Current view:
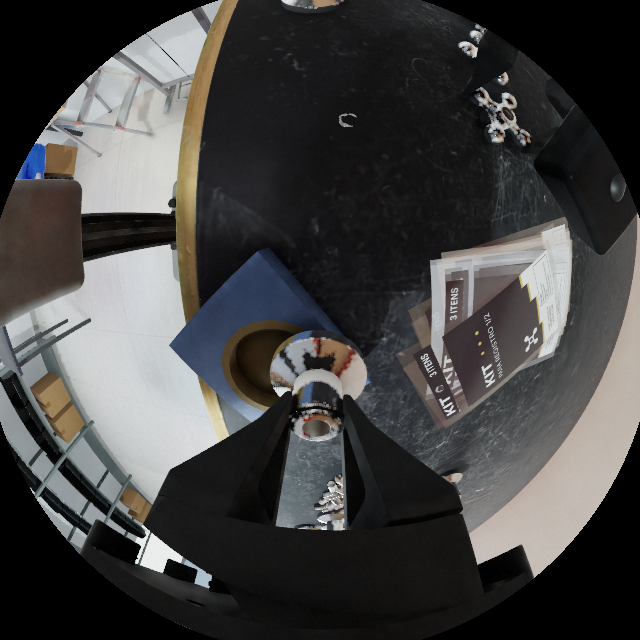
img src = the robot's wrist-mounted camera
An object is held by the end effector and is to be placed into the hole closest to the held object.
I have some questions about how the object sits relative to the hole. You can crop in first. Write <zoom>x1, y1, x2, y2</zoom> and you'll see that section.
<zoom>150, 200, 470, 520</zoom>
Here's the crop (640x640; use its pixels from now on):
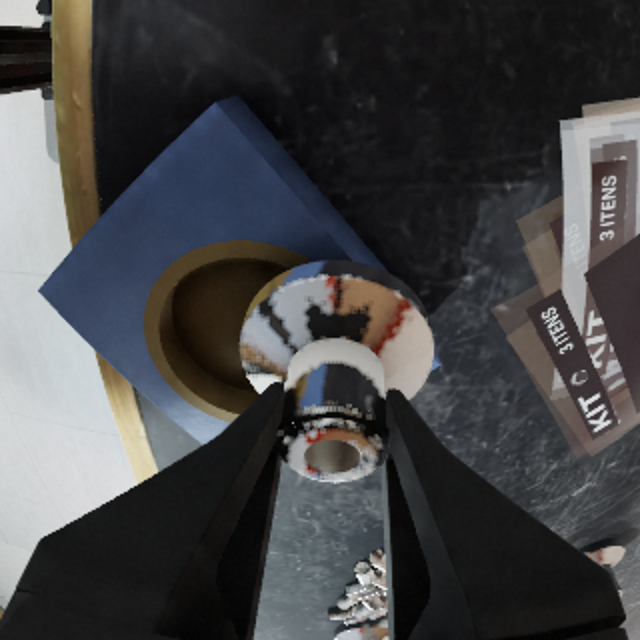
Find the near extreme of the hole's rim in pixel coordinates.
[259, 259]
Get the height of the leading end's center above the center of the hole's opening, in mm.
6.8 mm
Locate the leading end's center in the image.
[337, 342]
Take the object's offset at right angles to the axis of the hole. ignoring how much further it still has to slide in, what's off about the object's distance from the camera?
it's too close
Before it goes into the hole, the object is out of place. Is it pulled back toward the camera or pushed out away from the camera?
Pulled back
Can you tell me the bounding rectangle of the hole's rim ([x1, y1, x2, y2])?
[159, 258, 347, 416]
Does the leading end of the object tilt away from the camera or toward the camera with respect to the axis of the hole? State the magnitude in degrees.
toward, 5°
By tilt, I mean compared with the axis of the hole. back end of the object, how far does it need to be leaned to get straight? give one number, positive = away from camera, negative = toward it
-5°
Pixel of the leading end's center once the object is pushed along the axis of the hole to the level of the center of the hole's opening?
[336, 330]
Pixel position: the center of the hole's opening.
[250, 346]
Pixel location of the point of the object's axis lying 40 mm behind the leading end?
[332, 447]
